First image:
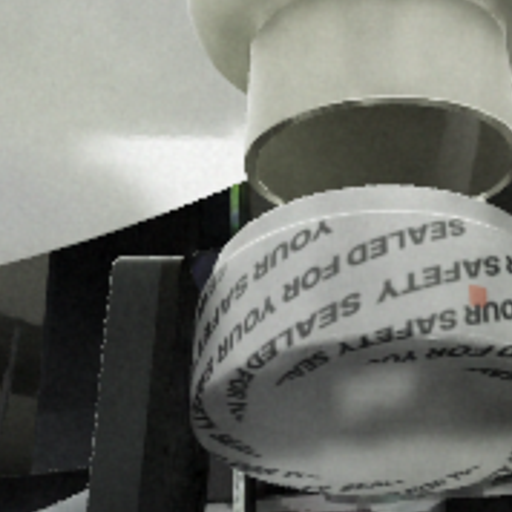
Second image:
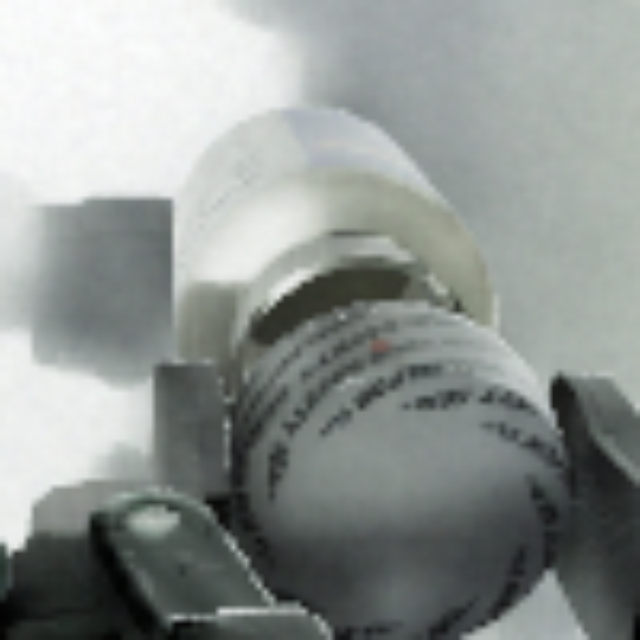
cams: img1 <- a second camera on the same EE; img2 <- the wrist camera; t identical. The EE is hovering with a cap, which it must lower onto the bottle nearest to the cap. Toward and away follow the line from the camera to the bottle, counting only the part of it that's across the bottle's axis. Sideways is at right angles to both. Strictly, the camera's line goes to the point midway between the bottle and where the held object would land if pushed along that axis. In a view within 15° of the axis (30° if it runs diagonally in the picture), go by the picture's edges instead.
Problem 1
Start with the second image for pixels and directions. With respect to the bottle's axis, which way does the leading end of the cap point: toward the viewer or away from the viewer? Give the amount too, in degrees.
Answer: Toward, 11°

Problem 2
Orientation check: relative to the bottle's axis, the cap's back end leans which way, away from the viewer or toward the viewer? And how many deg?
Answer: Away, 11°

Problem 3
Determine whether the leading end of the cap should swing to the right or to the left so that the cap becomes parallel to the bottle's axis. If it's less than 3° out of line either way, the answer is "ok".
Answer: Left

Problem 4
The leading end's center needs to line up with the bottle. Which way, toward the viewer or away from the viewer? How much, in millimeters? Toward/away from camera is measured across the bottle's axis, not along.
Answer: Toward, 2.1 mm

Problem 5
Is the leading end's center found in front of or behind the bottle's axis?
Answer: Behind
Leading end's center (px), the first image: (383, 285)
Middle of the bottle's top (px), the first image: (384, 170)
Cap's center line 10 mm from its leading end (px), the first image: (385, 365)
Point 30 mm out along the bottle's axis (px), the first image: (396, 421)
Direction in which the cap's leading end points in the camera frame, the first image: [-0.04, -0.86, 0.52]
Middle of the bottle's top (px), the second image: (358, 379)
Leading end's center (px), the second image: (380, 436)
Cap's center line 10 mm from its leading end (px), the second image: (392, 484)
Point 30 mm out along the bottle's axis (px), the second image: (393, 470)
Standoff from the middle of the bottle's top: 15.0 mm
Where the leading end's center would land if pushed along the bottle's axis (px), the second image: (363, 393)
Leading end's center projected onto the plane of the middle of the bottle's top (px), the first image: (377, 162)

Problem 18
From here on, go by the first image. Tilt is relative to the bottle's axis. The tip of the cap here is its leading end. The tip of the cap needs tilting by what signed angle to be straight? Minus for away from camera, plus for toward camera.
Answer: +11°

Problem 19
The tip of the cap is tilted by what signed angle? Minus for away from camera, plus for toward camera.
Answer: -11°
